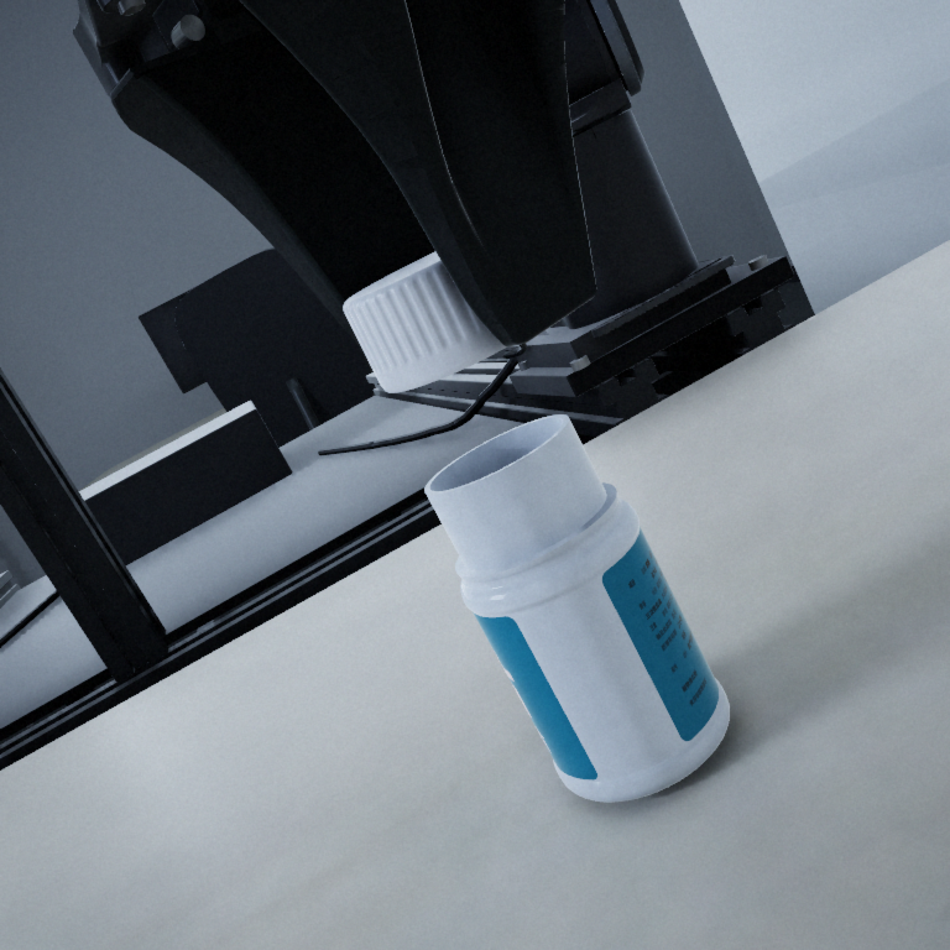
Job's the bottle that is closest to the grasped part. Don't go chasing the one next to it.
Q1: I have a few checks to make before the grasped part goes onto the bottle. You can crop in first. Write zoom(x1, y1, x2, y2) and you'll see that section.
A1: zoom(370, 190, 730, 550)
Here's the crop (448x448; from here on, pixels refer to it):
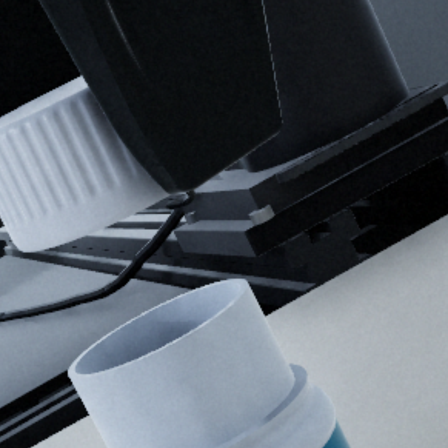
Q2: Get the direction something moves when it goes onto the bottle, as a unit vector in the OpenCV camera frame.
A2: [0.46, 0.86, 0.21]
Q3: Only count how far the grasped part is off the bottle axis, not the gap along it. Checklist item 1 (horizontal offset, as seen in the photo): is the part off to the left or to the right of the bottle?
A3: Right
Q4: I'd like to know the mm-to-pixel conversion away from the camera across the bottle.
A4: 1.3
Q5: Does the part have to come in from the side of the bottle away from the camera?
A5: Yes
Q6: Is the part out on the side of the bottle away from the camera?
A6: Yes
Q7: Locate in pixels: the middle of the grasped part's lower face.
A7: (123, 197)
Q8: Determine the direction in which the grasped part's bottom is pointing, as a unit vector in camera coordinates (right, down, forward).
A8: [0.43, 0.86, 0.27]
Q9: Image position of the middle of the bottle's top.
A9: (156, 327)
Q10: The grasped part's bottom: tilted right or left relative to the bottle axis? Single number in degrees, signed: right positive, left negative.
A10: -1
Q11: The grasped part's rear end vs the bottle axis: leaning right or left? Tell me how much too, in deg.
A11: right, 1°
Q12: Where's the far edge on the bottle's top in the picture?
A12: (149, 309)
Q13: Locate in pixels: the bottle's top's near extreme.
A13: (165, 347)
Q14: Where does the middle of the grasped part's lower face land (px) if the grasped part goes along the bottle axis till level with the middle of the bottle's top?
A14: (181, 310)
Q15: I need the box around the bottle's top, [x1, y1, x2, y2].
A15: [67, 278, 247, 378]
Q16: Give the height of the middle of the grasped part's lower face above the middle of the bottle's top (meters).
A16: 0.020 m
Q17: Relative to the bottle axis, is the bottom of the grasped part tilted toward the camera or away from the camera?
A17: away
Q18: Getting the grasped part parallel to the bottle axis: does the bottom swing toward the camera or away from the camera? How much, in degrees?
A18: toward, 3°
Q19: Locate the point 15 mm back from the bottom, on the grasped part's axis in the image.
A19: (79, 106)
